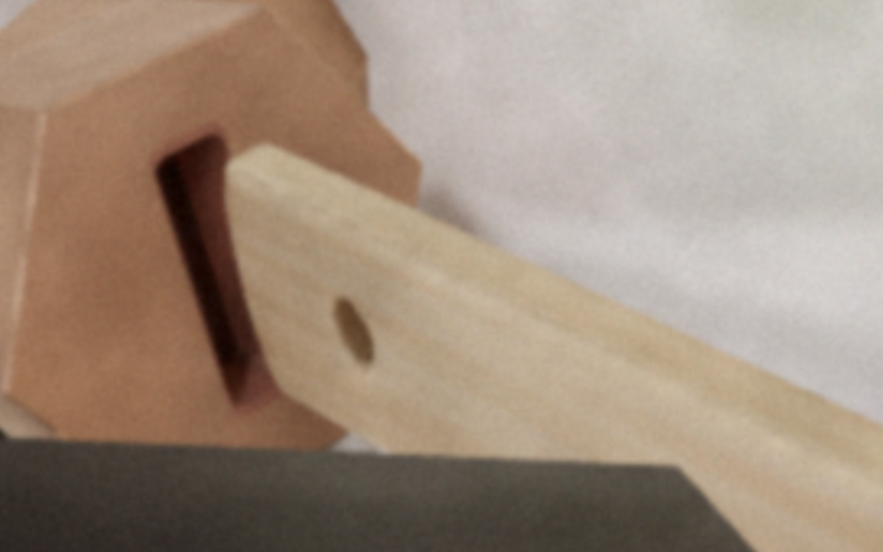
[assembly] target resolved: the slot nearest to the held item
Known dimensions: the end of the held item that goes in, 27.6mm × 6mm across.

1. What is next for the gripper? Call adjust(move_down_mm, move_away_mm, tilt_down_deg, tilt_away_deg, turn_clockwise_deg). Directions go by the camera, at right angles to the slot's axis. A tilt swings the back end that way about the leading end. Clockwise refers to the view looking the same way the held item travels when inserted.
adjust(2.0, 6.4, -8, 1, -1)
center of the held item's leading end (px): [258, 260]
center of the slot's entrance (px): [227, 272]
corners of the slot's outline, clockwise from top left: [152, 163], [220, 128], [298, 374], [234, 412]
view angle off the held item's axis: 35°
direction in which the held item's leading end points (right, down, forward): [-0.55, -0.28, 0.78]
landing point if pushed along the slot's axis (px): [186, 242]
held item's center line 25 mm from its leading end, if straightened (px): [404, 297]
